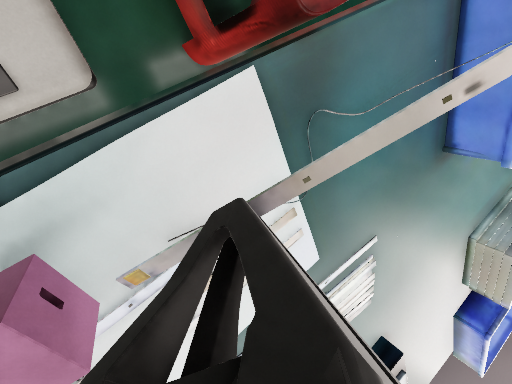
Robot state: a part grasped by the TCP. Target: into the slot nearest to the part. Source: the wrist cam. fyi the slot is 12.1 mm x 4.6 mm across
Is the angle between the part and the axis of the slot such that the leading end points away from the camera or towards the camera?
Away

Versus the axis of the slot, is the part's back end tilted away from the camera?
No

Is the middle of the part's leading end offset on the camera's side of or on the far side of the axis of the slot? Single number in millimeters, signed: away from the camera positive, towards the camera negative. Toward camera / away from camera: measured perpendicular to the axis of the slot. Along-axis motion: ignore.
7

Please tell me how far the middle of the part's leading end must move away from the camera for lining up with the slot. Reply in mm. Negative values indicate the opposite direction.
-7

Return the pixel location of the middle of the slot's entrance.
(52, 298)

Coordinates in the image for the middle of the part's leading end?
(124, 283)

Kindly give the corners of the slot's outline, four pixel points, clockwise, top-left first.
(41, 286), (64, 302), (61, 310), (38, 295)

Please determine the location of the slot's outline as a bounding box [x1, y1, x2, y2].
[38, 286, 64, 310]

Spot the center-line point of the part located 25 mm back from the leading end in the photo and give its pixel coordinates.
(165, 259)

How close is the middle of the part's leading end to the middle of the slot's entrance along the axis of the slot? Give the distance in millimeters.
24 mm

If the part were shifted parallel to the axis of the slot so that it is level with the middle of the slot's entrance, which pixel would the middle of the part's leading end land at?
(73, 313)

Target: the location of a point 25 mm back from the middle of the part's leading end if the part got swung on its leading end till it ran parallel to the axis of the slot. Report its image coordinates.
(174, 254)
